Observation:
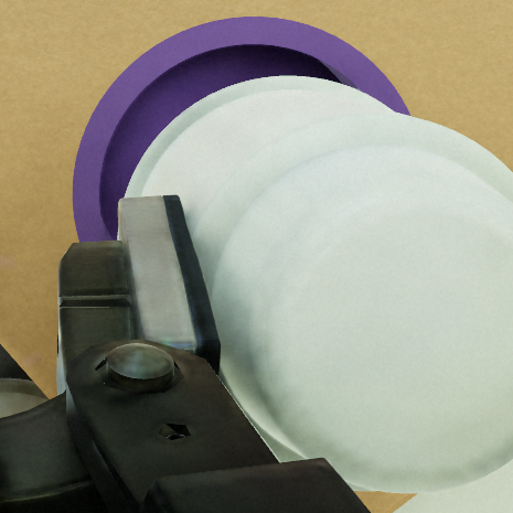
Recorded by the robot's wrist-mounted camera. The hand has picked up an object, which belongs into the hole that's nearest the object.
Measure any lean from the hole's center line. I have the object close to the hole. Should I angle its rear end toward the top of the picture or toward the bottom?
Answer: Bottom
